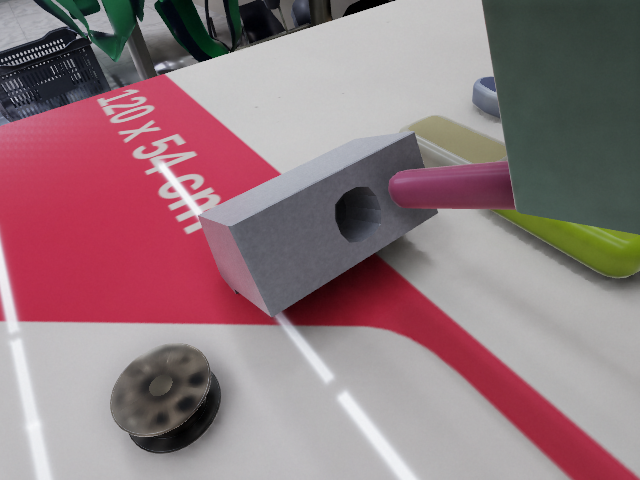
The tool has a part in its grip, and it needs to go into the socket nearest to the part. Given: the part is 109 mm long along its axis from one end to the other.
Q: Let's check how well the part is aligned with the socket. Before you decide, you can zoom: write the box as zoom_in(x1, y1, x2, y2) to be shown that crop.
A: zoom_in(310, 50, 540, 280)
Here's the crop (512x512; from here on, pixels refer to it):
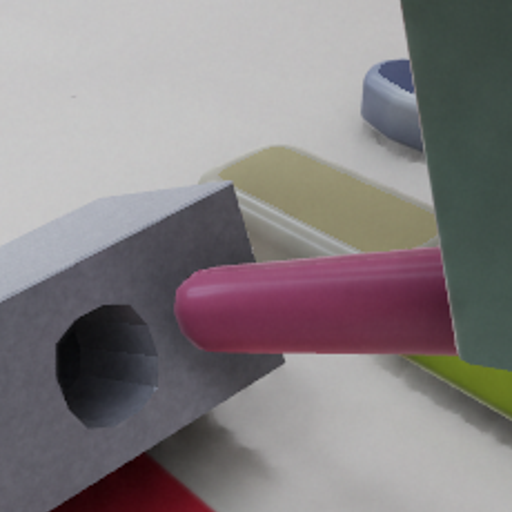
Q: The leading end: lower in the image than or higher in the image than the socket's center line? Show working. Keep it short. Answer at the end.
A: Leading end at (187, 310), socket at (108, 366)
Gap along the axis ≈ 5.7 mm
Pushed straight in, it lands at (160, 309)
Its miss has a component of 61.5 px toward the top of the picture
Scale that way ≈ 7.65 px/mm
Offset = 61.5 / 7.65 = 8.0 mm
=> higher
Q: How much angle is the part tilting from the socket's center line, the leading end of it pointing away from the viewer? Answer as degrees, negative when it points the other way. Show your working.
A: If it were straight, the part would be seen about 38° from end-on
It's seen about 43° from end-on
Its rear end leans 43 - 38 = 5° away from the viewer, so its leading end points toward the viewer
=> -5
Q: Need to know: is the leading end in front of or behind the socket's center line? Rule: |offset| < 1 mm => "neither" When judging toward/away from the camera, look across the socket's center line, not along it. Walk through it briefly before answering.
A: Leading end at (187, 310), socket at (108, 366)
Gap along the axis ≈ 5.7 mm
Pushed straight in, it lands at (160, 309)
Its miss has a component of 45.9 px away from the viewer
Scale that way ≈ 6.25 px/mm
Offset = 45.9 / 6.25 = 7.3 mm
=> behind
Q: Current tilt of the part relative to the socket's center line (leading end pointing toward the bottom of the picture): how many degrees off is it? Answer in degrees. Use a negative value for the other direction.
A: 4
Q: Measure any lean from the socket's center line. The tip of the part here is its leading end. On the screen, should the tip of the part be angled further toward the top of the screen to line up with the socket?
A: Yes
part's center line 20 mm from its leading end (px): (312, 305)
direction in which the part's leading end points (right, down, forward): [-0.54, -0.07, 0.84]
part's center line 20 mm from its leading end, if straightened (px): (302, 316)
